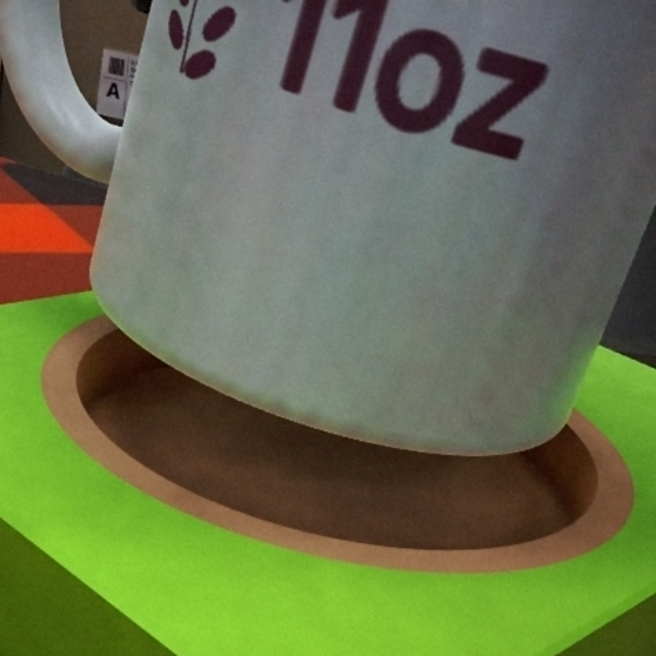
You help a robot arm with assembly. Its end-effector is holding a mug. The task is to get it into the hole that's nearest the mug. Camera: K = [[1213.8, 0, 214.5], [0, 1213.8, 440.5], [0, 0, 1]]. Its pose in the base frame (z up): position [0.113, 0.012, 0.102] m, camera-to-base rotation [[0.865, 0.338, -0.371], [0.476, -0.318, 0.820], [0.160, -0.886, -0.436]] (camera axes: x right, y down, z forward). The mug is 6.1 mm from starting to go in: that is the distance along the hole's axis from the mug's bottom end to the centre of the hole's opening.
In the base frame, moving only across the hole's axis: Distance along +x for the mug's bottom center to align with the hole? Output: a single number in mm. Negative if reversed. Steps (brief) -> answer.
Move right ≈ 4.2 mm, along [0.94, 0.33, 0.00]
Move farther from the camera ≈ -11.3 mm, along [-0.33, 0.94, 0.00]
x: 4.2 × 0.94 + -11.3 × -0.33 = 7.7 mm
=> 7.7
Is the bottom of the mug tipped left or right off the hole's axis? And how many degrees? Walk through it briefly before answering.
Bottom at (323, 346)
50 mm back along its center line: (419, 48)
If it were straight, that would be at (388, 43)
The difference has a component of 31.1 px right
At about 6.58 px/mm, that's 31.1 / 6.58 = 4.7 mm
Its rear end leans asin(4.7 / 50) = 5° that way, so its bottom points left
=> Left, 5°
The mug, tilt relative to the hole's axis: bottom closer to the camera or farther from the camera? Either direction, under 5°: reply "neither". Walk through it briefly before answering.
Bottom at (323, 346)
50 mm back along its center line: (419, 48)
If it were straight, that would be at (388, 43)
The difference has a component of 2.0 px farther from the camera
At about 0.8 px/mm, that's 2.0 / 0.8 = 2.5 mm
Its rear end leans asin(2.5 / 50) = 3° that way, so its bottom points closer to the camera
=> neither
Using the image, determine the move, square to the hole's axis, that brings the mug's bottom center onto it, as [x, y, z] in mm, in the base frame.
[7.7, -9.3, 0.0]
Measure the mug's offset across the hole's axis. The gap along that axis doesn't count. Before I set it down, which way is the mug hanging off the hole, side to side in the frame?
Left
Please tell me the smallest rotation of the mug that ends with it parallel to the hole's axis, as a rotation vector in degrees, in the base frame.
[4, -4, 0]
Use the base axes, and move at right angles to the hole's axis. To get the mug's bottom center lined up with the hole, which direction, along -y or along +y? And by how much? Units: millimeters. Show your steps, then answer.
Move right ≈ 4.2 mm, along [0.94, 0.33, 0.00]
Move farther from the camera ≈ -11.3 mm, along [-0.33, 0.94, 0.00]
y: 4.2 × 0.33 + -11.3 × 0.94 = -9.2 mm
=> -y, 9.2 mm
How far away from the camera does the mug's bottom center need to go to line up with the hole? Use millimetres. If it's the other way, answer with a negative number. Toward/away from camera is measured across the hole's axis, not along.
-11.3
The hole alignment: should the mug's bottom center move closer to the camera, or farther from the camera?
Closer
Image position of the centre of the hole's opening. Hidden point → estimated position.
(335, 409)
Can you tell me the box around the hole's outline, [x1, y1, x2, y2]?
[76, 310, 597, 550]
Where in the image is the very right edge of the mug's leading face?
(556, 418)
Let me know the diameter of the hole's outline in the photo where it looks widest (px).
532 px
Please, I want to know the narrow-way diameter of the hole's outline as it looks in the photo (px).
212 px
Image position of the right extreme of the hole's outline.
(598, 466)
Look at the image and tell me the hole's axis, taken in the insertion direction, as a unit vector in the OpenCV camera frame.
[-0.16, 0.89, 0.44]
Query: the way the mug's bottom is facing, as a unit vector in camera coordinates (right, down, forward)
[-0.26, 0.88, 0.40]
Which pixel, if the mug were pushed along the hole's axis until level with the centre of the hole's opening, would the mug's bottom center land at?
(316, 378)
